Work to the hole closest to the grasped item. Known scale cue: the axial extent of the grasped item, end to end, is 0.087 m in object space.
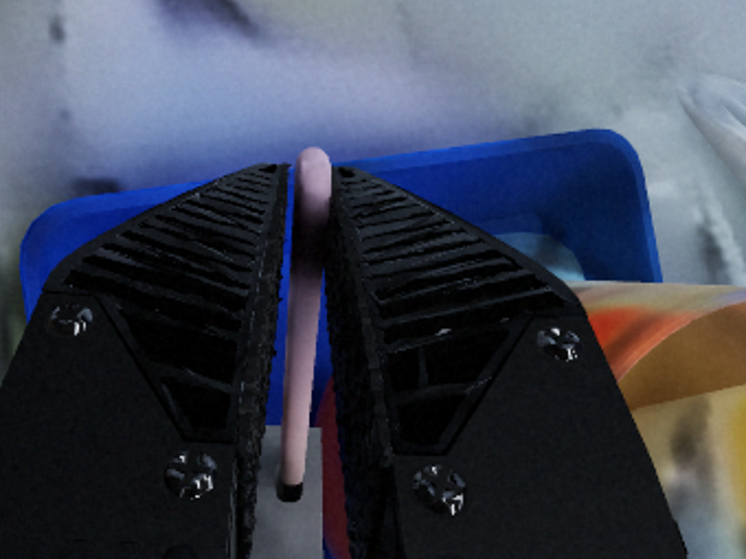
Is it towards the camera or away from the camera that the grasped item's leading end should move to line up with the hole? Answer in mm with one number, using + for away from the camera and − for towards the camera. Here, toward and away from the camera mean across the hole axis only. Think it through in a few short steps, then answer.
Leading end at [291, 465], hole at [289, 480]
Gap along the axis ≈ 3.1 mm
Pushed straight in, it lands at [291, 474]
Its miss has a component of 5.4 px away from the camera
Scale that way ≈ 3.37 px/mm
Offset = 5.4 / 3.37 = 1.6 mm
Answer: -1.6
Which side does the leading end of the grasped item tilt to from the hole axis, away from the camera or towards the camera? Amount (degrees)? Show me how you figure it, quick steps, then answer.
Leading end at [291, 465]
50 mm back along its center line: [302, 321]
If it were straight, that would be at [296, 287]
The difference has a component of 29.8 px towards the camera
At about 2.93 px/mm, that's 29.8 / 2.93 = 10.2 mm
Its tail end leans asin(10.2 / 50) = 12° that way, so its leading end points away from the camera
Answer: Away, 12 deg
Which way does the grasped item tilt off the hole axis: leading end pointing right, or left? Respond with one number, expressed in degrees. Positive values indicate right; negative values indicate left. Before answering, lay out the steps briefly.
Leading end at [291, 465]
50 mm back along its center line: [302, 321]
If it were straight, that would be at [296, 287]
The difference has a component of 6.3 px right
At about 5.1 px/mm, that's 6.3 / 5.1 = 1.2 mm
Its tail end leans asin(1.2 / 50) = 1° that way, so its leading end points left
Answer: -1
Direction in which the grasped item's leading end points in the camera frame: [-0.02, 0.78, 0.63]
